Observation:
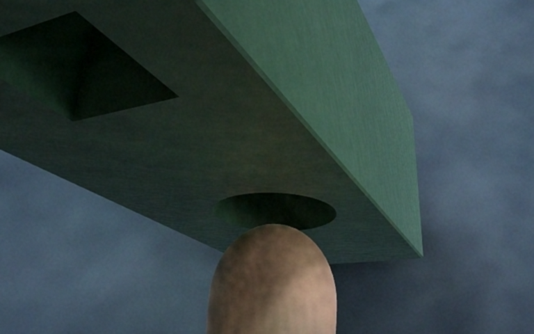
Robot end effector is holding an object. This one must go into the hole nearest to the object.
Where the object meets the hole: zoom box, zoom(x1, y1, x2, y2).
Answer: zoom(170, 74, 430, 334)
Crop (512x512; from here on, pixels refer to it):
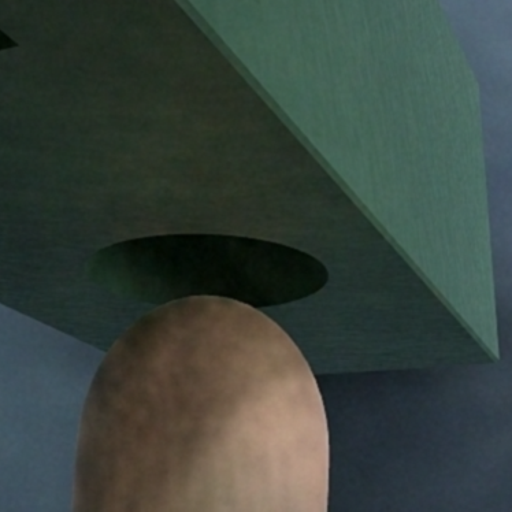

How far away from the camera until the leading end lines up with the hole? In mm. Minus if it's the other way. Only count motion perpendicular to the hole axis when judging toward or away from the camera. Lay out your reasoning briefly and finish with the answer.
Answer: Leading end at x=210, y=298, hole at x=206, y=275
Gap along the axis ≈ 4.1 mm
Pushed straight in, it lands at x=211, y=268
Its miss has a component of 7.9 px nearer to the camera
Scale that way ≈ 2.33 px/mm
Offset = 7.9 / 2.33 = 3.4 mm
Final answer: 3.4

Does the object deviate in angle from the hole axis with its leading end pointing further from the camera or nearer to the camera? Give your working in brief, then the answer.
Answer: If it were straight, the object would be seen about 73° from end-on
It's seen about 77° from end-on
Its tail end leans 77 - 73 = 4° further from the camera, so its leading end points nearer to the camera
Final answer: Nearer

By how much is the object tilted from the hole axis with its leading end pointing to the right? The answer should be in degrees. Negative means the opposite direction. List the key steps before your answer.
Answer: Leading end at x=210, y=298
20 mm back along its center line: x=201, y=455
If it were straight, that would be at x=205, y=454
The difference has a component of 4.0 px to the left
At about 8.08 px/mm, that's 4.0 / 8.08 = 0.5 mm
Its tail end leans asin(0.5 / 20) = 1° that way, so its leading end points to the right
Final answer: 1

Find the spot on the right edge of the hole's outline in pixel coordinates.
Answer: x=327, y=280

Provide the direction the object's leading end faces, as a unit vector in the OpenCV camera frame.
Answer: [0.06, -0.94, 0.33]
